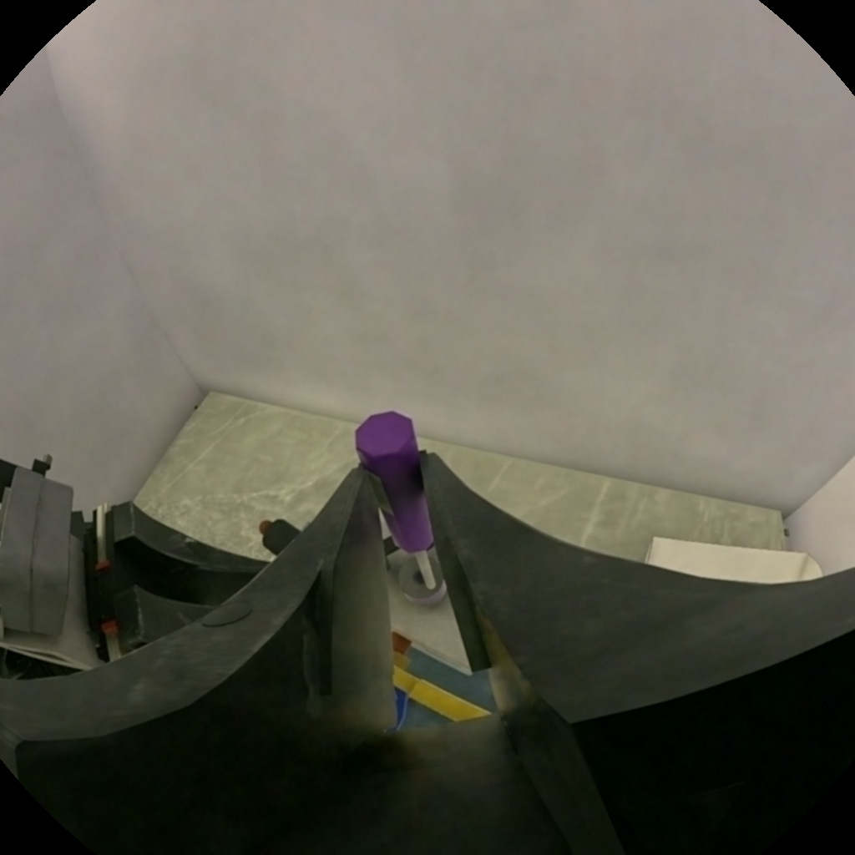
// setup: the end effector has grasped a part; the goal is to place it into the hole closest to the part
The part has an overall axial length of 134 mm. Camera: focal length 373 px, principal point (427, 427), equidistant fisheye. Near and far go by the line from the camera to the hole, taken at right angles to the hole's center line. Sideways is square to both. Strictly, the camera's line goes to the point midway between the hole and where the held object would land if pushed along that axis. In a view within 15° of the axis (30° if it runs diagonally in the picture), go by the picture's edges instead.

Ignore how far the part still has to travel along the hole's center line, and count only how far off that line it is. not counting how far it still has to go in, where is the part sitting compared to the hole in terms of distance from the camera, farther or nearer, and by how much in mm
nearer, 10.8 mm

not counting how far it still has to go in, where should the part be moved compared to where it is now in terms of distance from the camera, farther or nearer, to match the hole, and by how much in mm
farther, 10.8 mm

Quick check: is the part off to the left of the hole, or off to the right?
It's off to the right.

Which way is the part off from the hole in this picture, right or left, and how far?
Right, 3.7 mm

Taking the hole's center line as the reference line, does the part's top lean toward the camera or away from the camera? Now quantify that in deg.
Away, 3°

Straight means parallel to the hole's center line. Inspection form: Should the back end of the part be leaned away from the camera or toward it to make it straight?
The back end should be leaned 3° toward the camera.
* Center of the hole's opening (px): (420, 576)
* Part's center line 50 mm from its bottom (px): (420, 553)
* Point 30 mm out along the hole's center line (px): (414, 561)
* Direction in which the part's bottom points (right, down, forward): [0.11, 0.67, 0.73]
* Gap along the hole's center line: 8.4 mm
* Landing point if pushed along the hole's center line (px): (432, 590)
